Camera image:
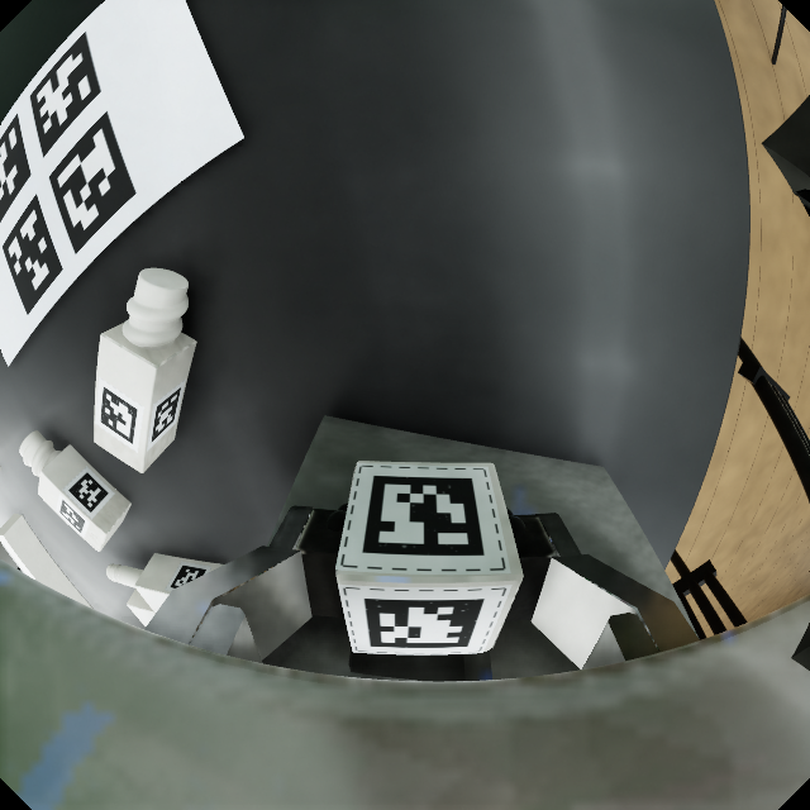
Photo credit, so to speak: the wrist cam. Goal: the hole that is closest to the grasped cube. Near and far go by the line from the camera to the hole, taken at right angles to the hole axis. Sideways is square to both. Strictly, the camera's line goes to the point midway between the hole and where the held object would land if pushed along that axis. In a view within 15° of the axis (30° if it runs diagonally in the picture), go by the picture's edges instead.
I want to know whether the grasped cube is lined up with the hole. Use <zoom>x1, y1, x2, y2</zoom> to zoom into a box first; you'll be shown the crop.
<zoom>300, 450, 570, 720</zoom>
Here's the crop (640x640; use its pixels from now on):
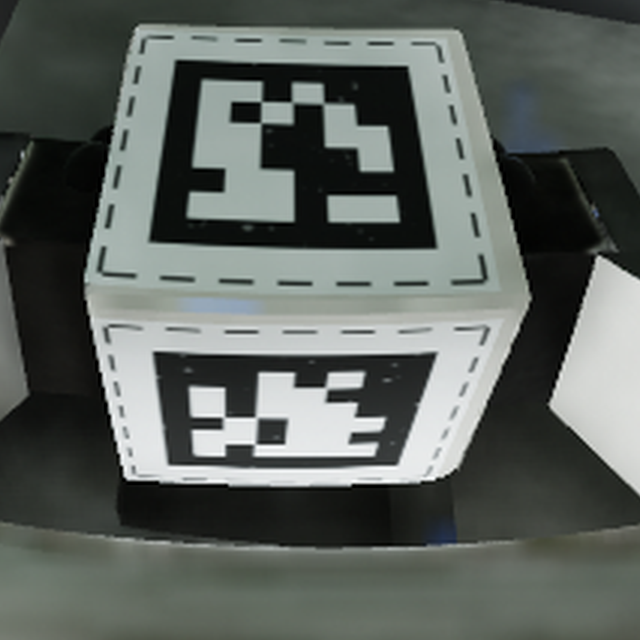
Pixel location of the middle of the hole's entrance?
(292, 403)
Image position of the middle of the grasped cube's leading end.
(287, 351)
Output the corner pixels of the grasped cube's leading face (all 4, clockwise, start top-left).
(148, 231), (420, 234), (456, 482), (119, 482)
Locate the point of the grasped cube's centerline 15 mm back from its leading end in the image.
(295, 262)
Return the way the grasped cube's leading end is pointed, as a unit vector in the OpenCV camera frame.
[-0.02, 0.87, 0.49]
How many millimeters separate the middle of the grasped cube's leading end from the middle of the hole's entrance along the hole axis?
3.9 mm
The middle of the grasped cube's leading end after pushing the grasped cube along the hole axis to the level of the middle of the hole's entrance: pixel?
(278, 371)
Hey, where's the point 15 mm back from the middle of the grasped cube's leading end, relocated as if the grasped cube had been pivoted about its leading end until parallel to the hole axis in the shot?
(326, 258)
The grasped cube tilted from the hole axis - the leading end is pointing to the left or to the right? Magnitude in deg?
9° right
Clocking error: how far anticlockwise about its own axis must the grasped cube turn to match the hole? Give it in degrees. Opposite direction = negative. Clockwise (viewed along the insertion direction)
-2
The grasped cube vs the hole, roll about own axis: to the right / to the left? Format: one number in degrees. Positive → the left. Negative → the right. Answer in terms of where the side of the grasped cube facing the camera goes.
-2
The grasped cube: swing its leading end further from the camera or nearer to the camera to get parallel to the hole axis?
nearer
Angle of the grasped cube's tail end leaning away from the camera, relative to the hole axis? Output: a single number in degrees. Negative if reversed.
-6
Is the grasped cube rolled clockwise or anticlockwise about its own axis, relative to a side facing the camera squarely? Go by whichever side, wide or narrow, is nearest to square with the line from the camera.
anticlockwise
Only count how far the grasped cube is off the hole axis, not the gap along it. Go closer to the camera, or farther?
Closer.
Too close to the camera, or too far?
Too far.
